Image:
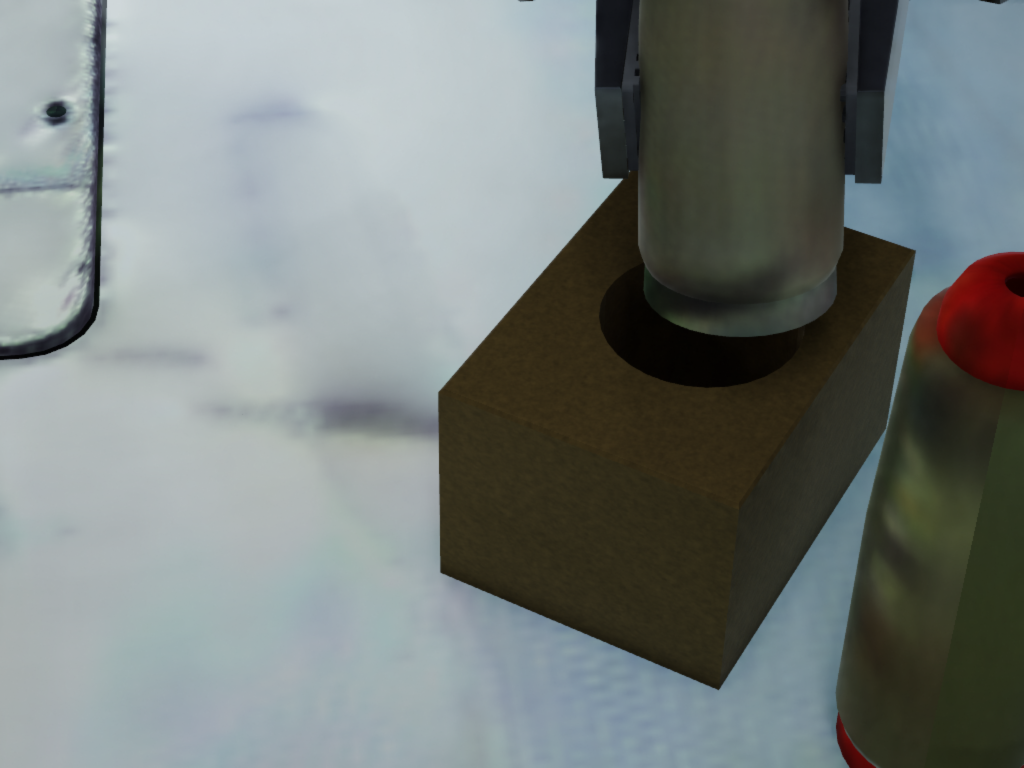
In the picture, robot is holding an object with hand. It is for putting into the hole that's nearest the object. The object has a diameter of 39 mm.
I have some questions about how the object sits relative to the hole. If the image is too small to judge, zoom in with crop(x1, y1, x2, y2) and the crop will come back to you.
crop(394, 0, 1024, 630)
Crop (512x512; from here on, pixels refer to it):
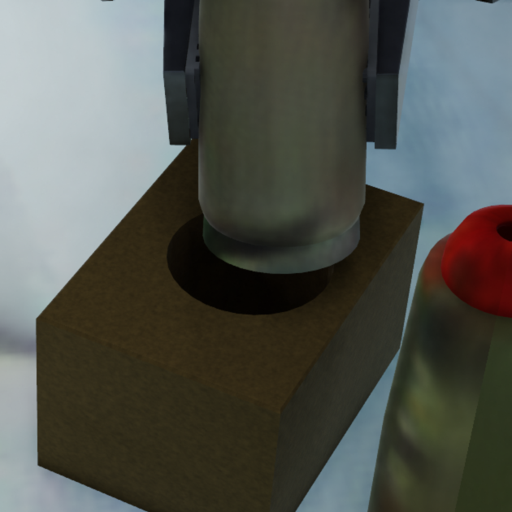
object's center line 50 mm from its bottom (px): (283, 40)
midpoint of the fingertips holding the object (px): (281, 103)
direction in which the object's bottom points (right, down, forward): [0.04, 0.84, 0.53]
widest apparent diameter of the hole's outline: 167 px
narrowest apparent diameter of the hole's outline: 108 px

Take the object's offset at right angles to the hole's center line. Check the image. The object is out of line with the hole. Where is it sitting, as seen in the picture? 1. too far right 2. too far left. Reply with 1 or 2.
1

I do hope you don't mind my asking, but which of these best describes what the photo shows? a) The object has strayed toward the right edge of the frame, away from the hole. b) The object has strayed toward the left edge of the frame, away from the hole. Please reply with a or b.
a
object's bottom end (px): (281, 233)
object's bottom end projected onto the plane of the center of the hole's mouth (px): (277, 269)

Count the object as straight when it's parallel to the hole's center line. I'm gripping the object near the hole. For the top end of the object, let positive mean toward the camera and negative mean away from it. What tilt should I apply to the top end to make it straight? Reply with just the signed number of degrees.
9

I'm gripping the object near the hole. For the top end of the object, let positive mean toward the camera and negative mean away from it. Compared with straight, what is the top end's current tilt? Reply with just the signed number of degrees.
-9

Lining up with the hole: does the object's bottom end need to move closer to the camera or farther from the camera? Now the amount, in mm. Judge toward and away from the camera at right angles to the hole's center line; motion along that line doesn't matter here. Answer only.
farther, 3.1 mm

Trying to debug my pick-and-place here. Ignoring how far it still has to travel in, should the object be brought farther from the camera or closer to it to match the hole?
Farther
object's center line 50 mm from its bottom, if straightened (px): (299, 59)
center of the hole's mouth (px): (250, 258)
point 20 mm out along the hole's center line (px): (255, 194)
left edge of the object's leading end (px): (202, 231)
